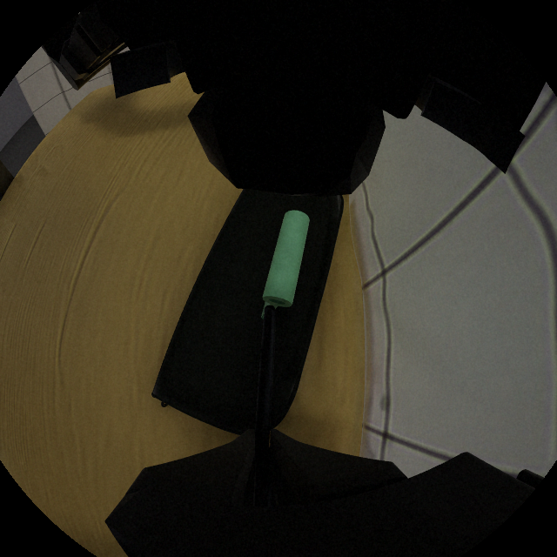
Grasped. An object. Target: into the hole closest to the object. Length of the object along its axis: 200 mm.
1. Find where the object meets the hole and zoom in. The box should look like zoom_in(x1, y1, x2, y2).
zoom_in(210, 270, 310, 370)
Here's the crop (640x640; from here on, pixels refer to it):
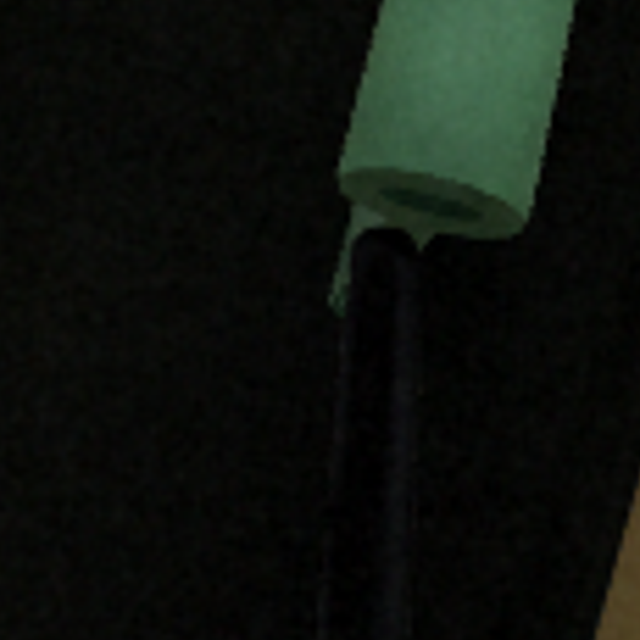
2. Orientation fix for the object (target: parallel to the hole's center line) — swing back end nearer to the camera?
Yes
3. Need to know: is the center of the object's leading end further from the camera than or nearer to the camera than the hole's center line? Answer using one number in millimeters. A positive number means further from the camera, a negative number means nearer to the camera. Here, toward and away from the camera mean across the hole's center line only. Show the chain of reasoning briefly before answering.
Leading end at (386, 226), hole at (431, 204)
Gap along the axis ≈ 2.8 mm
Pushed straight in, it lands at (396, 186)
Its miss has a component of 9.3 px nearer to the camera
Scale that way ≈ 4.22 px/mm
Offset = 9.3 / 4.22 = 2.2 mm
Answer: -2.2
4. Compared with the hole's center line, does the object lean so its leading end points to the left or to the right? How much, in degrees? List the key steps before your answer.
Leading end at (386, 226)
20 mm back along its center line: (365, 521)
If it were straight, that would be at (314, 519)
The difference has a component of 50.2 px to the right
At about 15.38 px/mm, that's 50.2 / 15.38 = 3.3 mm
Its back end leans asin(3.3 / 20) = 9° that way, so its leading end points to the left
Answer: 9° left
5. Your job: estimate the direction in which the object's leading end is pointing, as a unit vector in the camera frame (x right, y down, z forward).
[0.07, -0.99, 0.10]
